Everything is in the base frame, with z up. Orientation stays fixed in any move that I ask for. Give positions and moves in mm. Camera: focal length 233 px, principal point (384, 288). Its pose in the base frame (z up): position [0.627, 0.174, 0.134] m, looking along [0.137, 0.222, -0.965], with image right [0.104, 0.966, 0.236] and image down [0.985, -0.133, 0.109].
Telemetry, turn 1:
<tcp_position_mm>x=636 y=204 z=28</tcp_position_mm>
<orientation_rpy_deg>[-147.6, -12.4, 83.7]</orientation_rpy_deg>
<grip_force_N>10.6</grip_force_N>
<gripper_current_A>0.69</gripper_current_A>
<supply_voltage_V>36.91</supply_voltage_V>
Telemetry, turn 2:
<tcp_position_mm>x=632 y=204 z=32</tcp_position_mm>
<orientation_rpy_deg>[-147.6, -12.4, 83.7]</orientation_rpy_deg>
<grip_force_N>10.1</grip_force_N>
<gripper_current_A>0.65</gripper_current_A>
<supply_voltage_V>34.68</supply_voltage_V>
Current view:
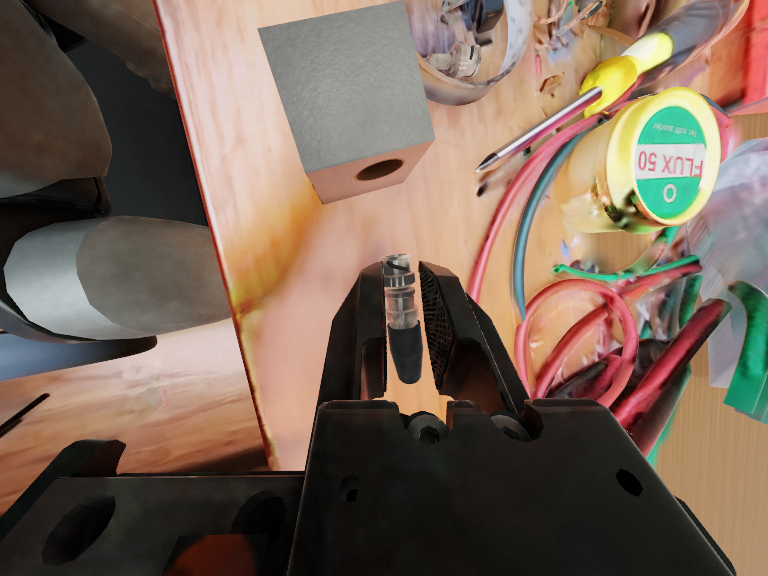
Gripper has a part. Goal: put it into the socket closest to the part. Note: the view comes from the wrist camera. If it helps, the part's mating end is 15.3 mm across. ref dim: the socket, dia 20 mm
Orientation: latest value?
[-147.6, -12.4, 83.7]
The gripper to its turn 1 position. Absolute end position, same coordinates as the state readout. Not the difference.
x=636 y=204 z=28
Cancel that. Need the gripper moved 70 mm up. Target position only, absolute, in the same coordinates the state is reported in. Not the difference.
x=632 y=204 z=102
